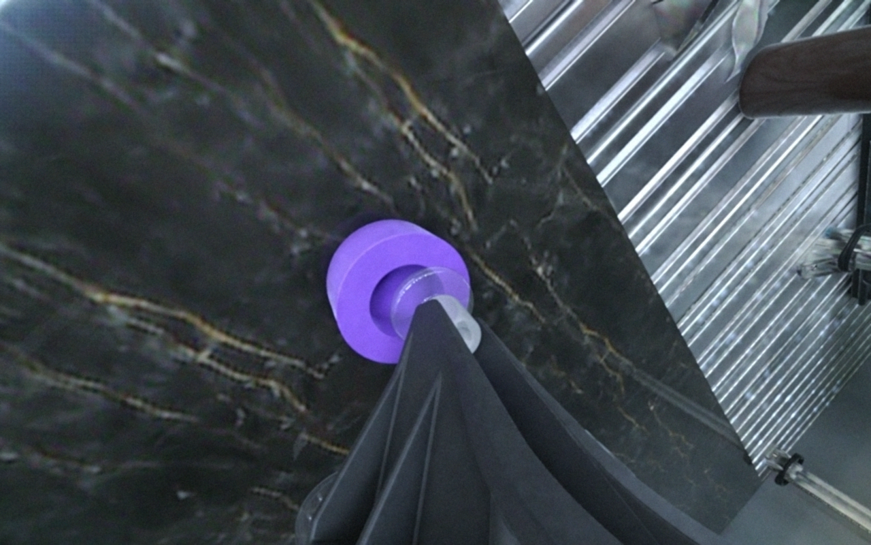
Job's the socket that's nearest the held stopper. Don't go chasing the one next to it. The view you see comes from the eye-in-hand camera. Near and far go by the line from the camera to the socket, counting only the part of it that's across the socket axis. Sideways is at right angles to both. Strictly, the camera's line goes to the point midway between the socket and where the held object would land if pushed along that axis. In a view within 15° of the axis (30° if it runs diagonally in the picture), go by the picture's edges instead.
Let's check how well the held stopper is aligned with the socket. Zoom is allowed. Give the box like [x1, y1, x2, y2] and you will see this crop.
[350, 190, 530, 370]
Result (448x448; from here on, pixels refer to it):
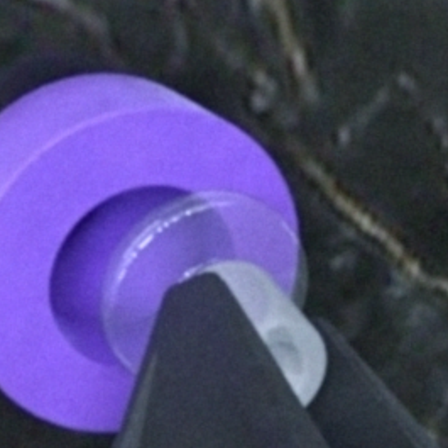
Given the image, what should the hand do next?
Swing the held stopper's tail end 3.1° to the right, pivoting on its leading end. Shift the held stopper 6.5 mm to the left and 1.5 mm further from the camera. Then guide it straight in.
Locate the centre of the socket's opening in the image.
(146, 279)
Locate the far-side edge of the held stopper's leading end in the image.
(255, 349)
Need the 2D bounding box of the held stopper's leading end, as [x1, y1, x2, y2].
[97, 186, 295, 379]
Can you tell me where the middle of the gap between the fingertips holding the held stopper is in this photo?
(244, 300)
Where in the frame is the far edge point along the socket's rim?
(200, 337)
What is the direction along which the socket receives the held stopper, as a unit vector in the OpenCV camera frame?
[-0.40, -0.32, 0.86]
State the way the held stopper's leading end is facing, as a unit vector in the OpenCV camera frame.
[-0.36, -0.35, 0.86]
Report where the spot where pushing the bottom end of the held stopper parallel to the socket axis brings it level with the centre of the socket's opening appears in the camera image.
(166, 252)
